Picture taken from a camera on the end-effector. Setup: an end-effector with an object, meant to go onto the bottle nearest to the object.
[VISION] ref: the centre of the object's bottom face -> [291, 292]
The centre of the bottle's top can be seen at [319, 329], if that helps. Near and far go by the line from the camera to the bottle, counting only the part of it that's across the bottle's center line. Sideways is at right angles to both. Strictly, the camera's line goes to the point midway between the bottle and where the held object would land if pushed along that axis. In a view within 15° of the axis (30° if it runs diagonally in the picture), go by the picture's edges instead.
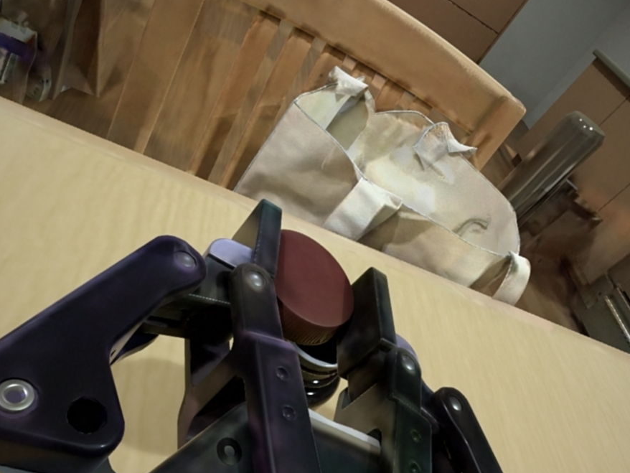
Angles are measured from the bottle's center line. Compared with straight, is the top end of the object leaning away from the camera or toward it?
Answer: Away

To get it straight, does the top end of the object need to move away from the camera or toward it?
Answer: Toward

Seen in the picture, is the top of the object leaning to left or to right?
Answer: right

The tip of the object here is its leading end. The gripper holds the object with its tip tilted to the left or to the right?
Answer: The tip is tilted to the left.

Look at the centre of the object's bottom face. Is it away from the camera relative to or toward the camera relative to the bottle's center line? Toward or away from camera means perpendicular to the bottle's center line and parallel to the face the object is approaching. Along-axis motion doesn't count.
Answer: Toward
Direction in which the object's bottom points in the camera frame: [-0.63, 0.58, 0.51]
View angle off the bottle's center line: 47 degrees
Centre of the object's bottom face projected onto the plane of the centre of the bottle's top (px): [260, 333]
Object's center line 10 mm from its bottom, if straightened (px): [304, 275]
